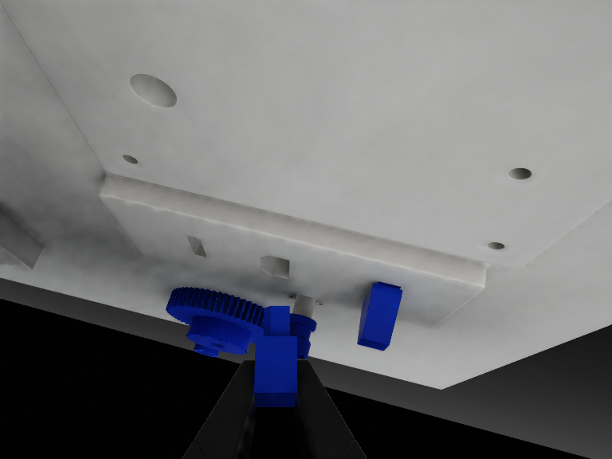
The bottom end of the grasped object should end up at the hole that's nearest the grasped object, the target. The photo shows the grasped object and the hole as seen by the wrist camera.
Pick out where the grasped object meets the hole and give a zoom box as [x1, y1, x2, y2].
[170, 210, 370, 410]
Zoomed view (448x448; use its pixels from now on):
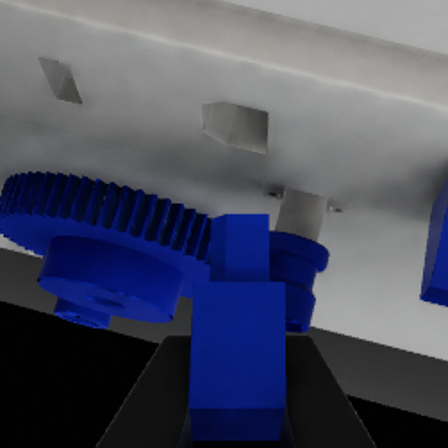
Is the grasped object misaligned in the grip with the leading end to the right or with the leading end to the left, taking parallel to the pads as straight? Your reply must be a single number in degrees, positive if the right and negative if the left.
0
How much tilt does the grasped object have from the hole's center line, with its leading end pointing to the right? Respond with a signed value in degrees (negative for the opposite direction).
-13
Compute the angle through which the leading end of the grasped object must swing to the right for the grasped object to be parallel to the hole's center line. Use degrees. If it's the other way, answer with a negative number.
13
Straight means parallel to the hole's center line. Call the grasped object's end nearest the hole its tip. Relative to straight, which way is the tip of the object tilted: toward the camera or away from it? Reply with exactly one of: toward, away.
away
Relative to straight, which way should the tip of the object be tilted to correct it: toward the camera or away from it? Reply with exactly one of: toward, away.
toward
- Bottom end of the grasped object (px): (239, 235)
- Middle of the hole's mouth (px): (234, 127)
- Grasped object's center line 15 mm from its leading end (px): (237, 339)
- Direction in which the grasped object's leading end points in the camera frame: [-0.02, -0.86, 0.51]
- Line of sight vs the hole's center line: 71 degrees
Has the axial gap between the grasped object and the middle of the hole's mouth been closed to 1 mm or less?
No
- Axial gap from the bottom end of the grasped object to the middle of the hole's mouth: 15.9 mm
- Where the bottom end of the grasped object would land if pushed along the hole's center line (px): (267, 133)
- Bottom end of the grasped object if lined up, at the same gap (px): (205, 227)
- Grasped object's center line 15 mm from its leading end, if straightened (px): (211, 338)
